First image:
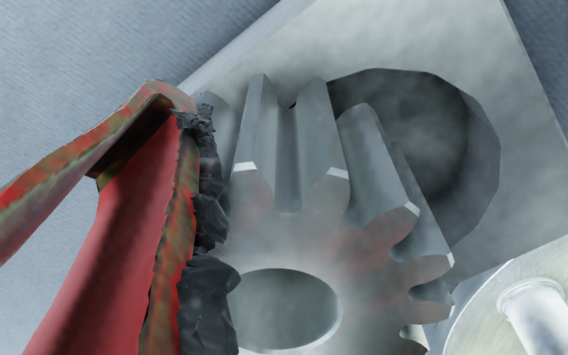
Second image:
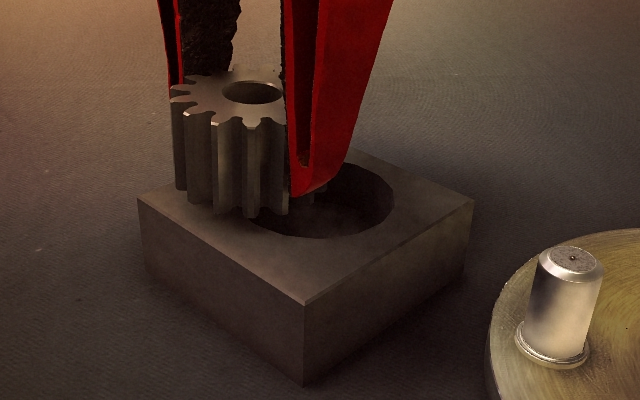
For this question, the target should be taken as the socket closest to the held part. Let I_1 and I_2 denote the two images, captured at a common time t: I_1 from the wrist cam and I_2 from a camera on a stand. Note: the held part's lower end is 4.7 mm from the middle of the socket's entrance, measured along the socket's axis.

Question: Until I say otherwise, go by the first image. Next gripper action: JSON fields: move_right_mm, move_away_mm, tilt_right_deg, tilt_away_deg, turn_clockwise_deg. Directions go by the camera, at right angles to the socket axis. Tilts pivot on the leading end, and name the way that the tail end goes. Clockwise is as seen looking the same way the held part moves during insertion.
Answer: {"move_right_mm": 16.8, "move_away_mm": 5.0, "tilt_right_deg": -1, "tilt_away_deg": -1, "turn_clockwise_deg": 0}
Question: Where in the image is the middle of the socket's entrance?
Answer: x=373, y=188
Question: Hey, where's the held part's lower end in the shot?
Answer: x=278, y=191
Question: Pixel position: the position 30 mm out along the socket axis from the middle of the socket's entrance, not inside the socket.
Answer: x=414, y=324
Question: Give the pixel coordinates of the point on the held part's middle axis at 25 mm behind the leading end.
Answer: x=276, y=310
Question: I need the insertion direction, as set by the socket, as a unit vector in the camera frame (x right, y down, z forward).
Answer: [0.02, -0.53, 0.85]
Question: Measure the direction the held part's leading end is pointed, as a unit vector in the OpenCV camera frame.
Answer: [0.00, -0.55, 0.84]
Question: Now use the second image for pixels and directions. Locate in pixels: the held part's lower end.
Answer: x=252, y=178
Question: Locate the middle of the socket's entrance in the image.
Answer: x=314, y=194
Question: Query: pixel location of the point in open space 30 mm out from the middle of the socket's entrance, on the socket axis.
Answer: x=318, y=94
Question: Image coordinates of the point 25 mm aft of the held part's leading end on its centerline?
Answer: x=252, y=94
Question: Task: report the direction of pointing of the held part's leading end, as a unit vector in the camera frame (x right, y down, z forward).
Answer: [-0.06, 0.85, 0.52]
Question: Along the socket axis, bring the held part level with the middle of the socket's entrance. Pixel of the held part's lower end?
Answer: x=252, y=193
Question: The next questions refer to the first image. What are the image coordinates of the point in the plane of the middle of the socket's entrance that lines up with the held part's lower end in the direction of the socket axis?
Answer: x=279, y=177
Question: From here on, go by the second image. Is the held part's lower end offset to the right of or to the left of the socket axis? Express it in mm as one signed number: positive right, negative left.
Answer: -18
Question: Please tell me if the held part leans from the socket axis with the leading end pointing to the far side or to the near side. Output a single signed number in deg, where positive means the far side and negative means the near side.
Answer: 1.1
